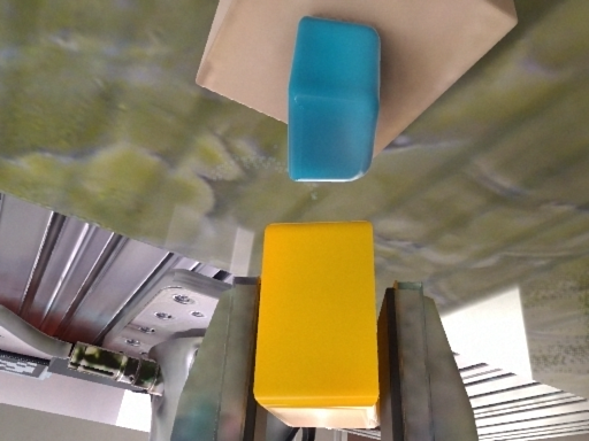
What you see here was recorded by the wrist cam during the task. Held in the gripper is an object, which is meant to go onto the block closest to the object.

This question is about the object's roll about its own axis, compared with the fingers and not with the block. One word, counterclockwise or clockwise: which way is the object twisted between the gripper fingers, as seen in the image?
counterclockwise
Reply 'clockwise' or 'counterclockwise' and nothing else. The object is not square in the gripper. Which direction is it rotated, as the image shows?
counterclockwise
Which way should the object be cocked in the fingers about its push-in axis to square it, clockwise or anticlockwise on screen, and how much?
clockwise, 6°
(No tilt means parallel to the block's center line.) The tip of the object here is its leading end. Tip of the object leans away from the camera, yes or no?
No
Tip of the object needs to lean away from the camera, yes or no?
Yes
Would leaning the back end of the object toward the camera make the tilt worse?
No
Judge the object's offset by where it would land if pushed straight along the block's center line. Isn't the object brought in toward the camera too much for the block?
No
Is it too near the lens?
No
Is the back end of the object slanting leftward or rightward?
It slants rightward.
